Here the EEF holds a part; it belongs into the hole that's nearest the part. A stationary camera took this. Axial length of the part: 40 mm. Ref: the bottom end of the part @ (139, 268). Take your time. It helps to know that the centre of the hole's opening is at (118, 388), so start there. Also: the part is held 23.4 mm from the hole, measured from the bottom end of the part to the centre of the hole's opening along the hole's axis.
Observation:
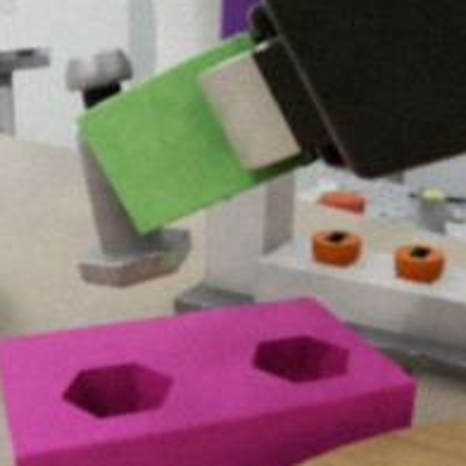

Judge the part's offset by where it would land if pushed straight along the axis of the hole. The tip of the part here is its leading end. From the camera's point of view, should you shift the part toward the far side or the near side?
The near side

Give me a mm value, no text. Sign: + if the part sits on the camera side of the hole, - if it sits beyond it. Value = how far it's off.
-2.5

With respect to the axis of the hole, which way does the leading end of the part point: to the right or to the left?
right

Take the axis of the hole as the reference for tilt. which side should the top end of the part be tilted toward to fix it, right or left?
right

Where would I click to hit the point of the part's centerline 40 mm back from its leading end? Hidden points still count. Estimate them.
(94, 53)

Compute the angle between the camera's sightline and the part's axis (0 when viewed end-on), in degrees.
73 degrees

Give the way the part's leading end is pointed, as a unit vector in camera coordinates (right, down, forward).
[0.14, 0.91, 0.39]

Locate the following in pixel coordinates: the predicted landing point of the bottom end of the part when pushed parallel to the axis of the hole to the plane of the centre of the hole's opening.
(144, 380)

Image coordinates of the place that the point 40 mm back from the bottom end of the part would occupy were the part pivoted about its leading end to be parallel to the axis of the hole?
(136, 49)
